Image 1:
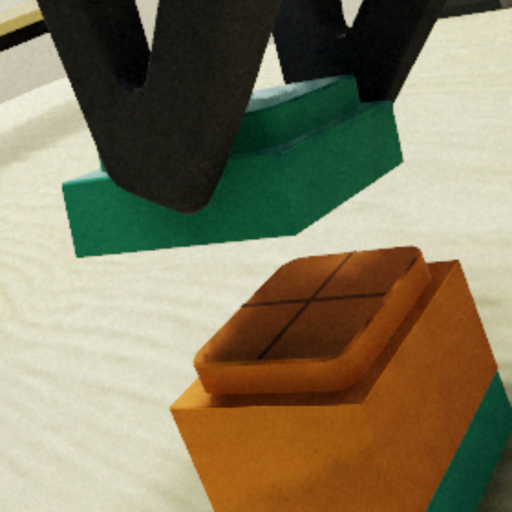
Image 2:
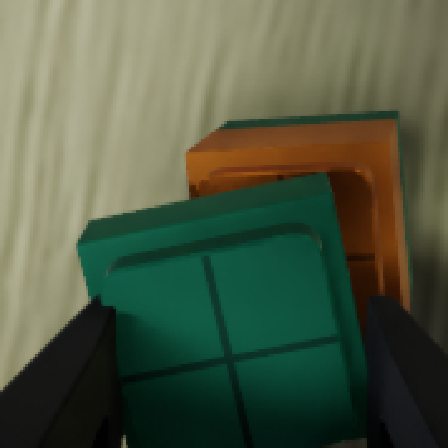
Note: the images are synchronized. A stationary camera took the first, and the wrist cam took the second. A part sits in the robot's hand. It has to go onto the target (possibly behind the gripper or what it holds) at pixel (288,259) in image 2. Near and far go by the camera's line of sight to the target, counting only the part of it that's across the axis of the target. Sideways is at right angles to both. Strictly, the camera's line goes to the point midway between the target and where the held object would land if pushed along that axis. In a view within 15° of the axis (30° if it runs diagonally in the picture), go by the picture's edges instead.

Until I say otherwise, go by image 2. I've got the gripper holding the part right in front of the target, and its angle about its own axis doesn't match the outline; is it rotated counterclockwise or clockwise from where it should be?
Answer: It's rotated 6° counterclockwise from where it should be.
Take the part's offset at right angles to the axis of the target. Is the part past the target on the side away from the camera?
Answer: Yes
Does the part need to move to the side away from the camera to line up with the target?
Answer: No
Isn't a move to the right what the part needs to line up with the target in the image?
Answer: Yes
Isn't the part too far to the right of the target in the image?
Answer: No
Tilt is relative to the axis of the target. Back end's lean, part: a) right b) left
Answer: a
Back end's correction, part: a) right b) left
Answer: b
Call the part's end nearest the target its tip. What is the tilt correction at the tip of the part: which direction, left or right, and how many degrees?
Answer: Right, 11°
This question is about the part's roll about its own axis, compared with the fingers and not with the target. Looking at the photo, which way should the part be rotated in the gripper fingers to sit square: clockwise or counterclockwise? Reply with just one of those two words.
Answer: clockwise
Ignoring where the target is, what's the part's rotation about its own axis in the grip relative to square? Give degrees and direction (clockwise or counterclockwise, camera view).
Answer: 12° counterclockwise
